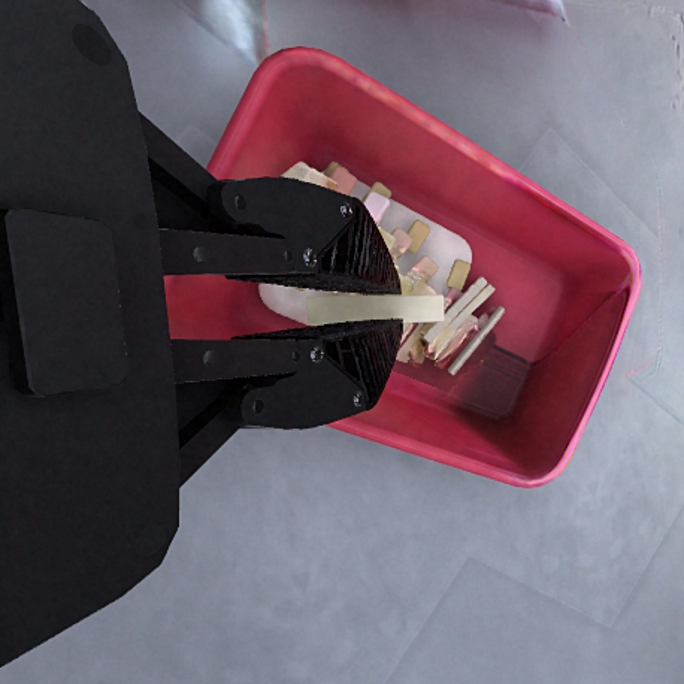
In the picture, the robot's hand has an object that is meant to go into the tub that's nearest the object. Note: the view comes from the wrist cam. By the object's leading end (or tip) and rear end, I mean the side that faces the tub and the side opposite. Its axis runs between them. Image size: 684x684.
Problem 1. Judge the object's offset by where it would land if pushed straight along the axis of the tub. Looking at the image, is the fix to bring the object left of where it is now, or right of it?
The fix is to bring it right.
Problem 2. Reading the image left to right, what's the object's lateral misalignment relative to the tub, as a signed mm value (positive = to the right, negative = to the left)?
-25.3 mm
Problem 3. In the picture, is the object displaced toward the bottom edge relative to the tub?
Yes
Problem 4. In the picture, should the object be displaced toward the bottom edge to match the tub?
No
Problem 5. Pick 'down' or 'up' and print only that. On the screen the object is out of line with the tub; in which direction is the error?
down
